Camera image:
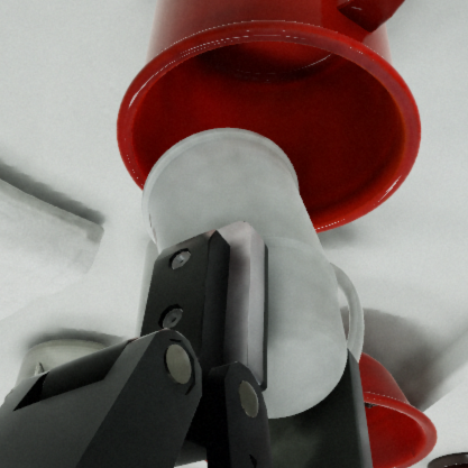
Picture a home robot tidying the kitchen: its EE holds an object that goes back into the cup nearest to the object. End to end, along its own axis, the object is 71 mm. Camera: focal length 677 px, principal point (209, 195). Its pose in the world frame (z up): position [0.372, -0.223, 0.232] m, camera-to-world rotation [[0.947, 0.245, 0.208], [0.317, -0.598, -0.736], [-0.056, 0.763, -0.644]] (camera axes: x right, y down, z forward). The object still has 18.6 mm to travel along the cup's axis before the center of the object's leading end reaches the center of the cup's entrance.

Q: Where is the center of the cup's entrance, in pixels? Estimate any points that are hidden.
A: (265, 153)
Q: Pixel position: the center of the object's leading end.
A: (220, 199)
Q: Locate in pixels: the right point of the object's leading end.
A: (296, 192)
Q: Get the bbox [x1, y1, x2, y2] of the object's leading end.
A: [141, 126, 296, 263]
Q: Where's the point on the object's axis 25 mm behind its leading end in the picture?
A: (238, 248)
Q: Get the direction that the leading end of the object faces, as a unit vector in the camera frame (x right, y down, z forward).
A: [-0.17, -0.50, 0.85]
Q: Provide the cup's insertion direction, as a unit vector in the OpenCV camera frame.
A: [0.06, -0.76, 0.64]
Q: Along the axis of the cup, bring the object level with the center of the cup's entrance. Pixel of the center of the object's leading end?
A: (223, 152)
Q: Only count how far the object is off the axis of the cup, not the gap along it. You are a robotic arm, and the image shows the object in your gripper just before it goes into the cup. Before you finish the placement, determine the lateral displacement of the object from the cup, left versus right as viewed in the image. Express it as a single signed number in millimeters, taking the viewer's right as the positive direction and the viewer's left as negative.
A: -12.9 mm
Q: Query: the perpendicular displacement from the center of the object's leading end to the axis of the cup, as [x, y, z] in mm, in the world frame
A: [12.1, 4.6, 0.0]
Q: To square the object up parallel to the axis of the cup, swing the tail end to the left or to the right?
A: Left
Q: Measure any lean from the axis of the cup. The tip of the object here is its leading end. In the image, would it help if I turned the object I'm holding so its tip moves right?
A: Yes
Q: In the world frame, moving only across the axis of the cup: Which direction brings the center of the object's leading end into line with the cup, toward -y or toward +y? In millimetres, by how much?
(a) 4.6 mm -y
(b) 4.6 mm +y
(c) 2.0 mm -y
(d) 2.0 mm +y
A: b
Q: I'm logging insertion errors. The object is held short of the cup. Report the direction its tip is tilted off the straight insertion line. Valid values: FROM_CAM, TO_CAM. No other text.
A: FROM_CAM
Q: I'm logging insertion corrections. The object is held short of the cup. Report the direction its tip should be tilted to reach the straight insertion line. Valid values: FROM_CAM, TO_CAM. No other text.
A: TO_CAM
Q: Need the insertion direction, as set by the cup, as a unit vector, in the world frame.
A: [0.00, 0.00, -1.00]
